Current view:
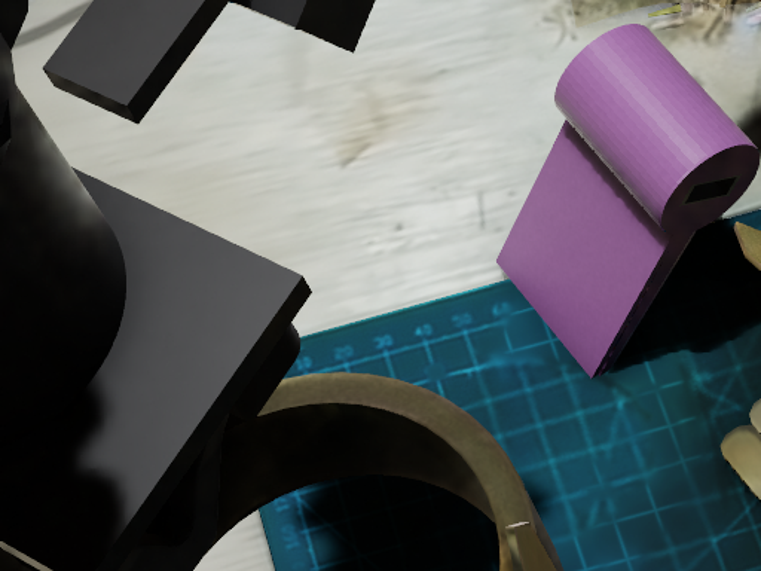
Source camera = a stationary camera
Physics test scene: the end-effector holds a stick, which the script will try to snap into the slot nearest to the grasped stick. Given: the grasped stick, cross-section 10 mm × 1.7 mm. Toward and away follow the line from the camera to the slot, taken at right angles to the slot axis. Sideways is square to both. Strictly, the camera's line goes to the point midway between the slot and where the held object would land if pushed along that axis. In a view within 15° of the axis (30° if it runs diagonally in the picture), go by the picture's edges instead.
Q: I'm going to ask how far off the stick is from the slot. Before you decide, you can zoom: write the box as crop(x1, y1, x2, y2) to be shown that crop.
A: crop(611, 130, 761, 280)
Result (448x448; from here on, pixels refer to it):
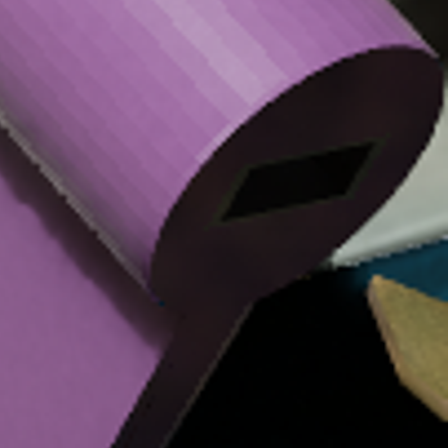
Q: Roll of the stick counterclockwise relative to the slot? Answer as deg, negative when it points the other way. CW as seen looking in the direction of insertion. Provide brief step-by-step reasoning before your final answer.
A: Across its leading end, its midline runs from [361, 290] to [383, 280]
Matched to the slot, that would run from [362, 287] to [382, 282]
So it's rolled about 11° counterclockwise
Answer: 11
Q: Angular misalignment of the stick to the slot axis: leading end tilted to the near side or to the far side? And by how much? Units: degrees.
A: Far side, 3 degrees
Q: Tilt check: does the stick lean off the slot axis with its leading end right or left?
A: Left
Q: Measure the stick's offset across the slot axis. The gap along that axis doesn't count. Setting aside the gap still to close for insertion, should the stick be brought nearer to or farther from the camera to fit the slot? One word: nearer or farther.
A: nearer
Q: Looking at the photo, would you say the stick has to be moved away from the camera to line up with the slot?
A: No
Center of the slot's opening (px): [298, 181]
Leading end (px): [372, 285]
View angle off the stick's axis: 62 degrees
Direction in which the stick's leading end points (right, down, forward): [-0.59, -0.59, 0.54]
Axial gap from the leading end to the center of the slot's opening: 10.0 mm
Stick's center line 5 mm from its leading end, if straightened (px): [411, 329]
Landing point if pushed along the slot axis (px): [294, 198]
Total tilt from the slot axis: 7 degrees
